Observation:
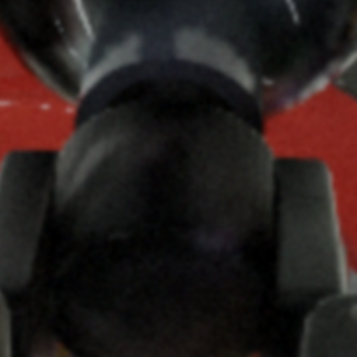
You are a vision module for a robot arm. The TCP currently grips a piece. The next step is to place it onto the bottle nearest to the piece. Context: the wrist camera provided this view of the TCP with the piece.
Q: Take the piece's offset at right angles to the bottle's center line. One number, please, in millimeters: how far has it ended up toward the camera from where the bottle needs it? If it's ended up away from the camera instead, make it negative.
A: -6 mm
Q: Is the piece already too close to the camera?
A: No
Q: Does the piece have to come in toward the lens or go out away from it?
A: in
